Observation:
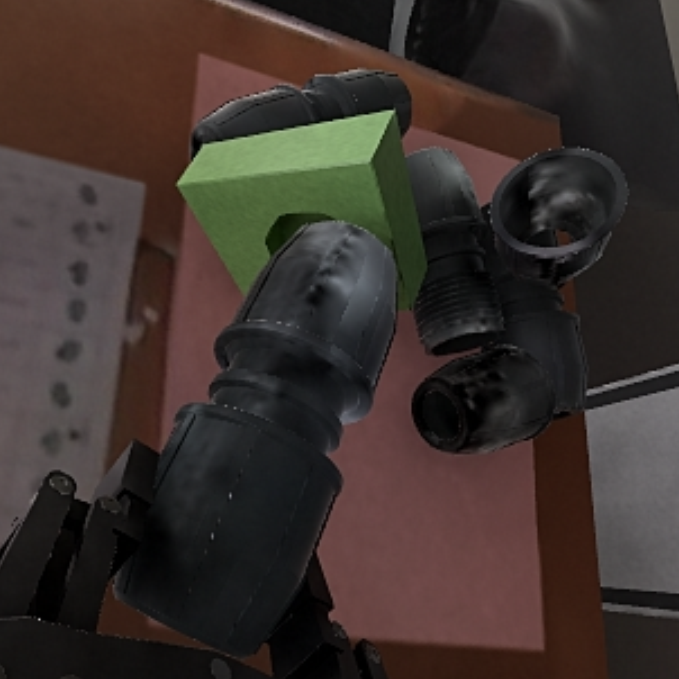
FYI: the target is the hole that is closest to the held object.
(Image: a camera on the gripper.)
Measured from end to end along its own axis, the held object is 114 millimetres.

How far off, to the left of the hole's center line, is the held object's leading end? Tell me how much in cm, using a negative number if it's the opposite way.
-0.83

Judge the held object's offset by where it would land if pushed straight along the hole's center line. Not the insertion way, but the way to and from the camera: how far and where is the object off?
24.2 mm too close to the camera

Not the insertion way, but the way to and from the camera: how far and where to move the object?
24.2 mm farther from the camera

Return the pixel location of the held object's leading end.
(342, 261)

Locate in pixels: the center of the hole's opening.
(317, 256)

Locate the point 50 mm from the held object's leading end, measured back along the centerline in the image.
(283, 393)

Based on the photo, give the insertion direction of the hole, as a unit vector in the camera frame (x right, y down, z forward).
[0.41, -0.83, 0.38]

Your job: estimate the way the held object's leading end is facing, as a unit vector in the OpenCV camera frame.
[0.40, -0.83, 0.39]

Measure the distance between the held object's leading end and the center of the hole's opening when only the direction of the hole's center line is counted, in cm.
1.77 cm

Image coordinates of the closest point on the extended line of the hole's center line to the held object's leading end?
(300, 292)

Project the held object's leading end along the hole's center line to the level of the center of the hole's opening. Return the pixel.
(360, 222)

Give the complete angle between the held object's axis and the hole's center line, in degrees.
1 deg
